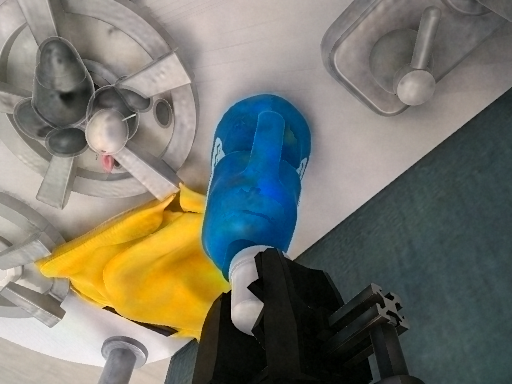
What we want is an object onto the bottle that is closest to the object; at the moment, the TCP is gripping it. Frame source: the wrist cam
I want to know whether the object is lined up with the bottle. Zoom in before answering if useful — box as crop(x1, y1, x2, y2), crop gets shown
crop(210, 190, 370, 350)
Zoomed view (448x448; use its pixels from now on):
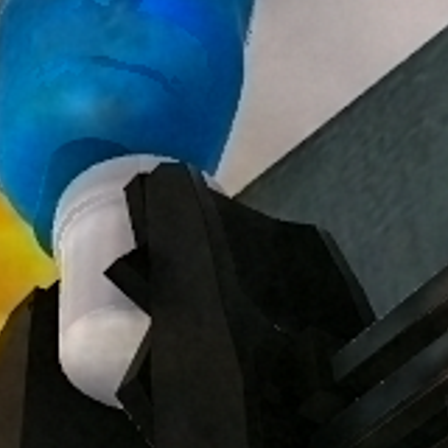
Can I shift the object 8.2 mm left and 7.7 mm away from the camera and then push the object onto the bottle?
Yes. It's already straight, so go ahead.
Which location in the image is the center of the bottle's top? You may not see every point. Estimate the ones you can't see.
(86, 234)
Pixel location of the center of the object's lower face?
(147, 222)
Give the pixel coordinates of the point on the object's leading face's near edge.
(157, 153)
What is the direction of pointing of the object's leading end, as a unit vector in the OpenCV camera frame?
[0.07, -0.55, 0.83]
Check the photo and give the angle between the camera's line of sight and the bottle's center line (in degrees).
45°
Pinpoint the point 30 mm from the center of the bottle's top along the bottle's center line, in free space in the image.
(59, 408)
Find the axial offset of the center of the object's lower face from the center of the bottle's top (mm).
3.9 mm
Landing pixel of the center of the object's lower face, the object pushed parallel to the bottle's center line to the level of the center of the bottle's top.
(149, 202)
